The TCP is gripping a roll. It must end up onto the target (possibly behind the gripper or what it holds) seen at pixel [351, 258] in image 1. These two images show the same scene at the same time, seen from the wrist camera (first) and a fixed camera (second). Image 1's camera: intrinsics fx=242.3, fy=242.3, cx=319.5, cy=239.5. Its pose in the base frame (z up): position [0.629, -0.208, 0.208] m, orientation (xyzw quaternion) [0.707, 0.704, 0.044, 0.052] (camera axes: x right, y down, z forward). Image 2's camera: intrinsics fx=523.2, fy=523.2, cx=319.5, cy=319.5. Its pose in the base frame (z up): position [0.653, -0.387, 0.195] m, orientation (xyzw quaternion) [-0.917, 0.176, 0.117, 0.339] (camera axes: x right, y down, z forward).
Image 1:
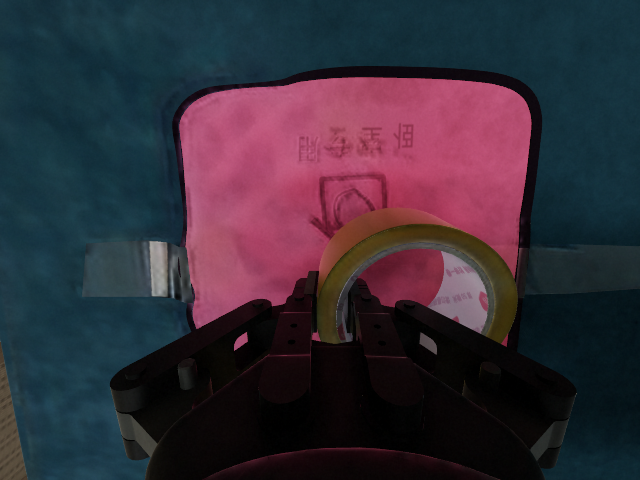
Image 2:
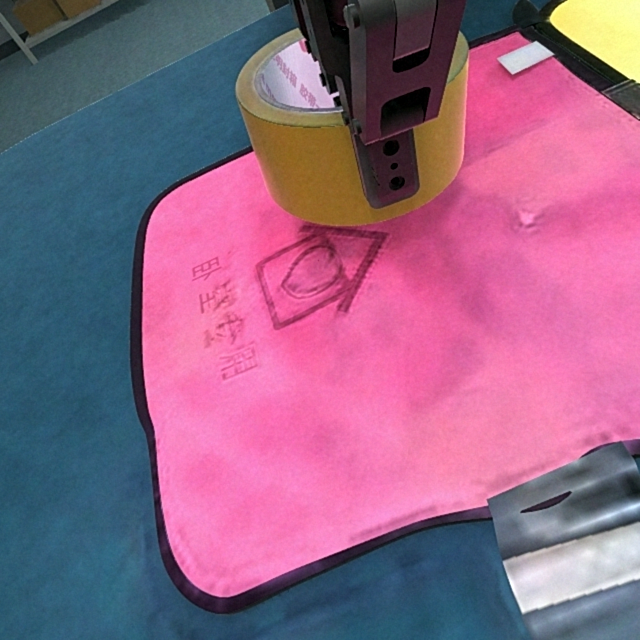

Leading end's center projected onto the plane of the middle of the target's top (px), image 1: (379, 263)

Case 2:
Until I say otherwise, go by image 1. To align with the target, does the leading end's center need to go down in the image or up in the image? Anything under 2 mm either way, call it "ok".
Up

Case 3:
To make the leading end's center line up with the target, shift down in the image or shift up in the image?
Up

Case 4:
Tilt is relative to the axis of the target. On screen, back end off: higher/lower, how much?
Lower, 9°
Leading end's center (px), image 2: (357, 159)
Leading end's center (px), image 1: (391, 275)
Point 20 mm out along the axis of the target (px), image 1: (354, 263)
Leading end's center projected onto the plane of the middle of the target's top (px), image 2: (376, 212)
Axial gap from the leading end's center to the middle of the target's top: 37 mm
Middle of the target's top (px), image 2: (382, 242)
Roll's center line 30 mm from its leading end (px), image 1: (404, 297)

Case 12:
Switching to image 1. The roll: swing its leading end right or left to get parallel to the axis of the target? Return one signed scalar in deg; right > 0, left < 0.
-1
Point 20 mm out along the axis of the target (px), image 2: (373, 214)
